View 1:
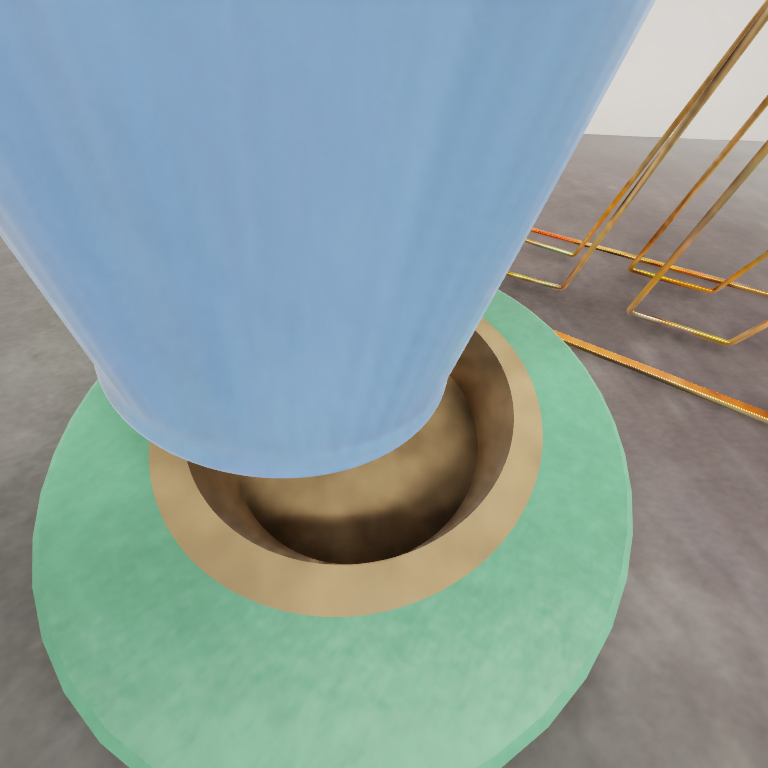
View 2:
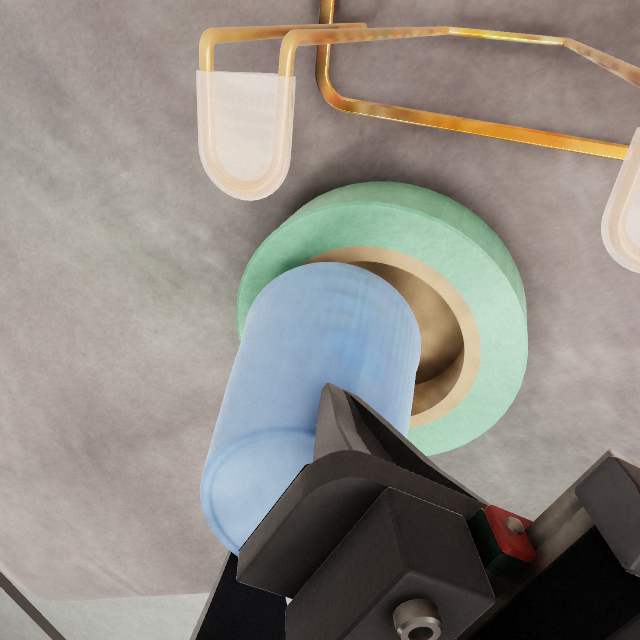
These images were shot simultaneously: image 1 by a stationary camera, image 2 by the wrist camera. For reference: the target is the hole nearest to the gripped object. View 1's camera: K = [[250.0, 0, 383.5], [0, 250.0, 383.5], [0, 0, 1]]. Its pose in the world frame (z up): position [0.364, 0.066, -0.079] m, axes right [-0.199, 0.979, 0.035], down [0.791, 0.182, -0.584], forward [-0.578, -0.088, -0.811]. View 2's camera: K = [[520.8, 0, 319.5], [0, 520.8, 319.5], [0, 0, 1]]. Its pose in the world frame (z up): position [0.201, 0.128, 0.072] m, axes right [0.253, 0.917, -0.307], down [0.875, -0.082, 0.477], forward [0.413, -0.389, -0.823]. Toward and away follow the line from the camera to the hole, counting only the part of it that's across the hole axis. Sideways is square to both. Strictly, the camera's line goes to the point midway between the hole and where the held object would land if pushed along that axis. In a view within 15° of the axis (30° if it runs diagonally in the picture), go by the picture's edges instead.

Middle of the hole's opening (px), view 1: (355, 375)
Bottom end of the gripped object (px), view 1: (306, 324)
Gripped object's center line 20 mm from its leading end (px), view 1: (308, 253)
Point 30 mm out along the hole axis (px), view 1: (347, 279)
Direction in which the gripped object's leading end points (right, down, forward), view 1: [-0.26, 0.58, 0.77]
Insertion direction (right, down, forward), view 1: [-0.04, 0.58, 0.81]
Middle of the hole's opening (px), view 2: (369, 346)
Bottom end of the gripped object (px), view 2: (330, 346)
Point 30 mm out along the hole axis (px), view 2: (354, 382)
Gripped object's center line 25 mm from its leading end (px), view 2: (325, 372)
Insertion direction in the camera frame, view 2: [0.31, -0.48, 0.82]
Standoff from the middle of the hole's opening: 10 mm
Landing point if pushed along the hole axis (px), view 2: (336, 336)
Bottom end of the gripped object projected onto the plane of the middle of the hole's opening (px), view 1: (313, 349)
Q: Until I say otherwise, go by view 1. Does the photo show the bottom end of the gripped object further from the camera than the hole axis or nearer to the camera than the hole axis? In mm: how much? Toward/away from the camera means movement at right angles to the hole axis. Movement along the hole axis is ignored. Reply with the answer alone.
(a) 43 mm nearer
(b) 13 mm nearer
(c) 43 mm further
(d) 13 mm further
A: d
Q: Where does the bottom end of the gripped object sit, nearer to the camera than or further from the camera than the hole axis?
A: Further
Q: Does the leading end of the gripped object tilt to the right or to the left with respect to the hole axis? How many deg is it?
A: 13° left
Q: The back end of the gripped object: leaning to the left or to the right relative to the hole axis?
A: Right
